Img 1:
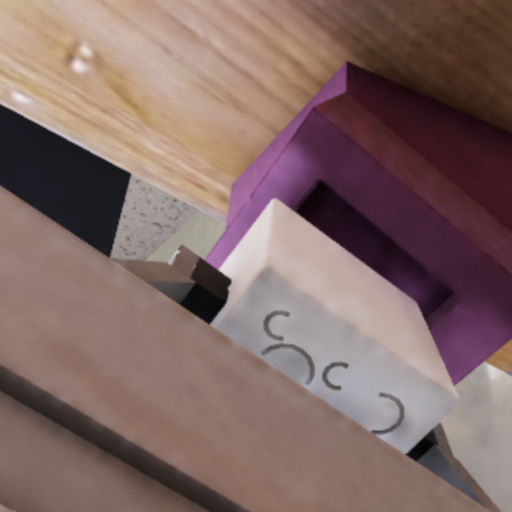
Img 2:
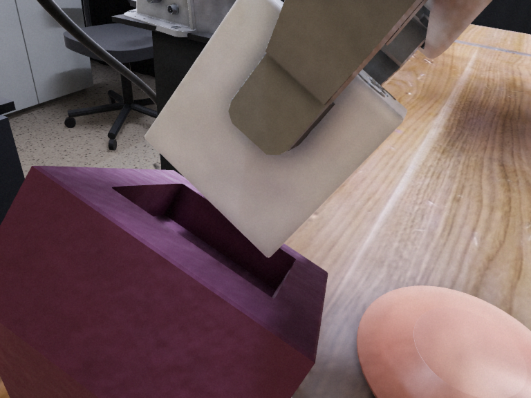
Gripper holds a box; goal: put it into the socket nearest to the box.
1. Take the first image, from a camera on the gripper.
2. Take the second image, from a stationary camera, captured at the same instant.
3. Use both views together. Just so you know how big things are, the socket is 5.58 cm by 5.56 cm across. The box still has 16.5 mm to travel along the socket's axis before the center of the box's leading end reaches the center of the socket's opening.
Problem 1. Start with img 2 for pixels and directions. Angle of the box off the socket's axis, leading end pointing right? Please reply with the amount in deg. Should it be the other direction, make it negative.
-8
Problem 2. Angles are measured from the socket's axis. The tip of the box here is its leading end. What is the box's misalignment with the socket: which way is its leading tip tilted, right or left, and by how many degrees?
Left, 8 degrees
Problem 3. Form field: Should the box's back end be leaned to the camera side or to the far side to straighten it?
The back end should be leaned 16° to the far side.
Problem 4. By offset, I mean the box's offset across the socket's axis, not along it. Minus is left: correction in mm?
3.0 mm
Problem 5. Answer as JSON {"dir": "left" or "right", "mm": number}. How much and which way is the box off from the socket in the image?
{"dir": "left", "mm": 3.0}
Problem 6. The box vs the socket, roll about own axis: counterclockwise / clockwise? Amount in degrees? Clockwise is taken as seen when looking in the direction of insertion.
Clockwise, 1 deg
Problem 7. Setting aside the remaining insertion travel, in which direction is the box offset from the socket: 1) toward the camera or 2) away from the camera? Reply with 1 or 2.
2
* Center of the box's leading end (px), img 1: (292, 317)
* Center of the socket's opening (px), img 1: (333, 301)
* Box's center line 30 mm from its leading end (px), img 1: (291, 367)
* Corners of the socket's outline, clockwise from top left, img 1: (318, 177), (463, 299), (345, 407), (220, 302)
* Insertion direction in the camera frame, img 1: [0.34, -0.42, 0.84]
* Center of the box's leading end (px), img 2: (237, 180)
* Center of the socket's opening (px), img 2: (218, 229)
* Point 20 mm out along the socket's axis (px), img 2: (249, 179)
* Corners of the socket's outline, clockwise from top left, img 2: (109, 186), (182, 183), (296, 259), (274, 299)
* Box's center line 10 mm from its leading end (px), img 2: (255, 160)
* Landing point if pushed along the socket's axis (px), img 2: (214, 219)
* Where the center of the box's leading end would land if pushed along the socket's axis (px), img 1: (307, 296)
